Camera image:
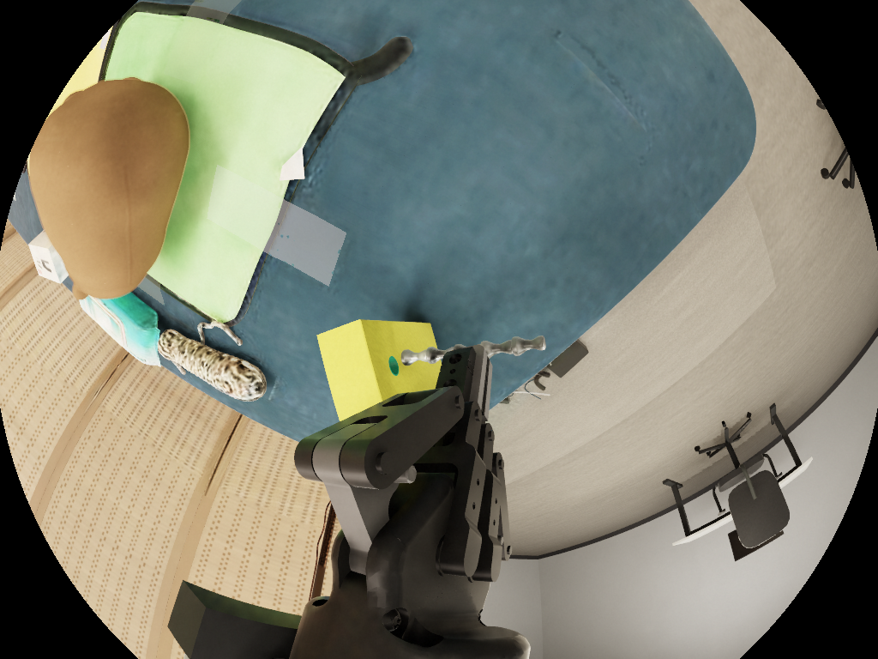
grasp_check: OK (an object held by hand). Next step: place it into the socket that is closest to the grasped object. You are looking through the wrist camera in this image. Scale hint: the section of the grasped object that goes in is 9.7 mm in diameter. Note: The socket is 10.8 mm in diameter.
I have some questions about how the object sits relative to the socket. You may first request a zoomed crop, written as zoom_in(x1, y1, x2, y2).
zoom_in(360, 300, 460, 400)
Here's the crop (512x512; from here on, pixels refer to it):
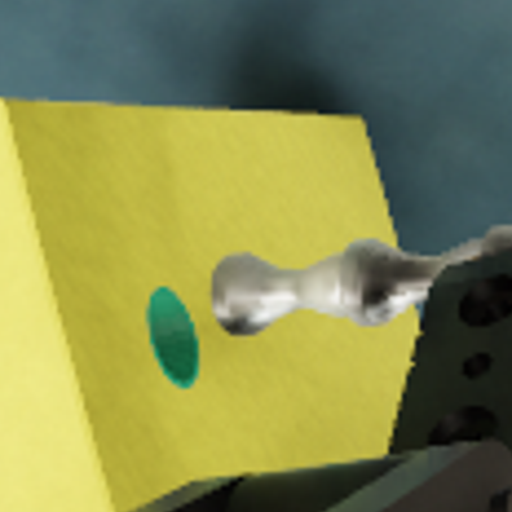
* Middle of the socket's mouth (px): (174, 337)
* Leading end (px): (232, 295)
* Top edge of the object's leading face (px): (225, 254)
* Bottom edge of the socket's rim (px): (186, 382)
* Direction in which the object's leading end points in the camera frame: [-0.87, 0.13, 0.48]
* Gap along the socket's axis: 7.4 mm
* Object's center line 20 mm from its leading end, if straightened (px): (387, 251)
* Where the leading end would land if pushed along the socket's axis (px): (177, 311)

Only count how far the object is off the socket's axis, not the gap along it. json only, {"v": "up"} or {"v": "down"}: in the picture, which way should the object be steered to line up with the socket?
{"v": "down"}

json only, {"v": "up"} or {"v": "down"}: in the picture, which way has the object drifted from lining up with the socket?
{"v": "up"}

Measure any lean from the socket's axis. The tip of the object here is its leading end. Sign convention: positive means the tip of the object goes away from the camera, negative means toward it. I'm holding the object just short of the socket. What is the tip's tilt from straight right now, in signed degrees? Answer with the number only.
12

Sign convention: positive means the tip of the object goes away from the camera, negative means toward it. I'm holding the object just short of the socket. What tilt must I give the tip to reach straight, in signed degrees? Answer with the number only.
-12

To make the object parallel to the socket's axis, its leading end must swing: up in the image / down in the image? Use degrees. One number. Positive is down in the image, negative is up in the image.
8
